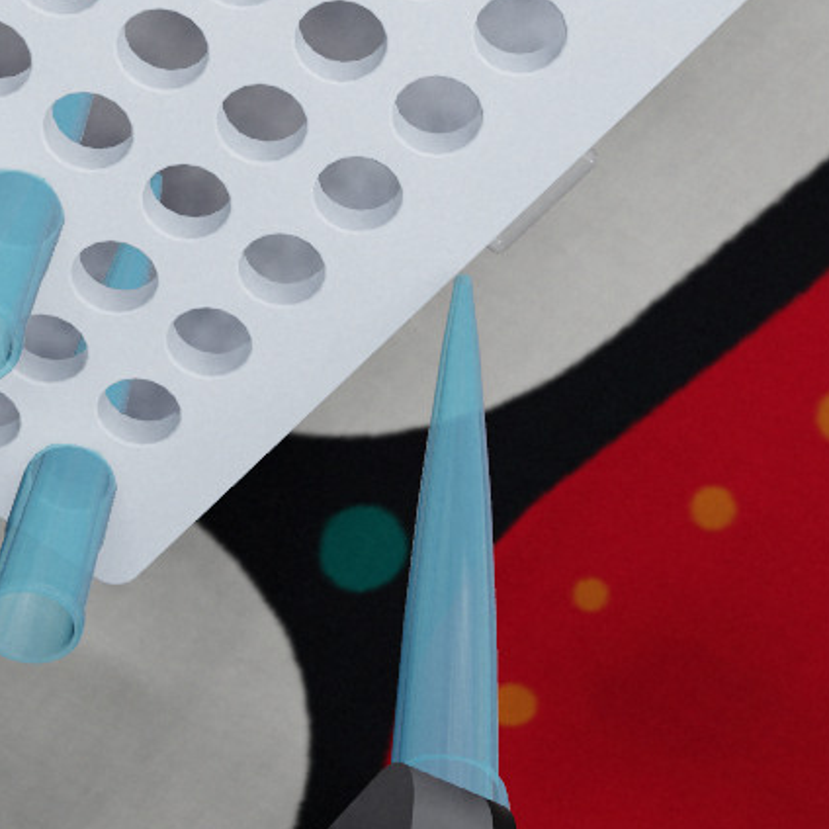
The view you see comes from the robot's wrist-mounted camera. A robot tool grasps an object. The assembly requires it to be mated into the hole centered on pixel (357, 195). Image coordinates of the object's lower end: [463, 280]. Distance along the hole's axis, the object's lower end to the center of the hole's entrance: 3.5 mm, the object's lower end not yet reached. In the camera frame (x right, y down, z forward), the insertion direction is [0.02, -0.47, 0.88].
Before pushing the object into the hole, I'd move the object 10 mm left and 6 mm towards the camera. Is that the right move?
No. Tilt the object's tail end 5.6 degrees towards the camera, pivoting on its leading end. Then make that move, and slide it straight in.
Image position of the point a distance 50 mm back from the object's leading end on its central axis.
[443, 769]
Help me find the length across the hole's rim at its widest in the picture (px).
87 px
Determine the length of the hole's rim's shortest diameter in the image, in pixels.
74 px
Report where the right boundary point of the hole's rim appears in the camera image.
[401, 199]
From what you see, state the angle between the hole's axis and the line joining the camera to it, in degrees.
32.0 degrees
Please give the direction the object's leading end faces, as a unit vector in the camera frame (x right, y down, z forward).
[0.02, -0.55, 0.83]
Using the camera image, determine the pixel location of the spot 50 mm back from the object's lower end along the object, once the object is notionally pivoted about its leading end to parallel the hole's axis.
[445, 717]
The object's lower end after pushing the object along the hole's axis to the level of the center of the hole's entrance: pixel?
[464, 258]
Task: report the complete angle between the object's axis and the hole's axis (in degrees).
5.6 degrees
